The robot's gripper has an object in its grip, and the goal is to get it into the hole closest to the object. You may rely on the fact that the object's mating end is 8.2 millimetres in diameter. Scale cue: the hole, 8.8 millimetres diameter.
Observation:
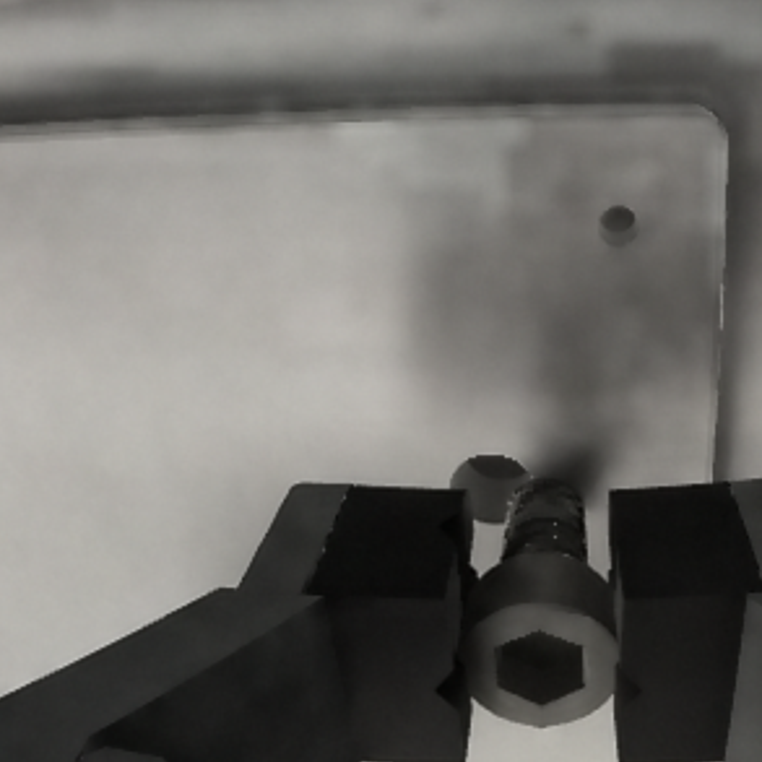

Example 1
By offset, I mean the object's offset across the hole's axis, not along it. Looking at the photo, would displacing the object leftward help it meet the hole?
Yes
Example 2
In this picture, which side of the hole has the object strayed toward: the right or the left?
It has strayed toward the right.
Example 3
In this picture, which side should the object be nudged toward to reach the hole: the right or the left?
It should be nudged toward the left.
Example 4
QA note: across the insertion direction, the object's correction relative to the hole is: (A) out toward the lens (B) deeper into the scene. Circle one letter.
A
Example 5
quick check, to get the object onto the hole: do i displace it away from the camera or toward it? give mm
toward the camera, 1.1 mm
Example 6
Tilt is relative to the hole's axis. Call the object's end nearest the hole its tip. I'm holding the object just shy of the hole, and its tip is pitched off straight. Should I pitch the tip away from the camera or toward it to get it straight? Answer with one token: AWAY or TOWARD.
TOWARD
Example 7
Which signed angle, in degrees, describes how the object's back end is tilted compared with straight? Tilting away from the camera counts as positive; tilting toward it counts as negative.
-8°
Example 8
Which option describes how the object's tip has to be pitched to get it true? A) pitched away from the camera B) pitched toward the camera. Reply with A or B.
B
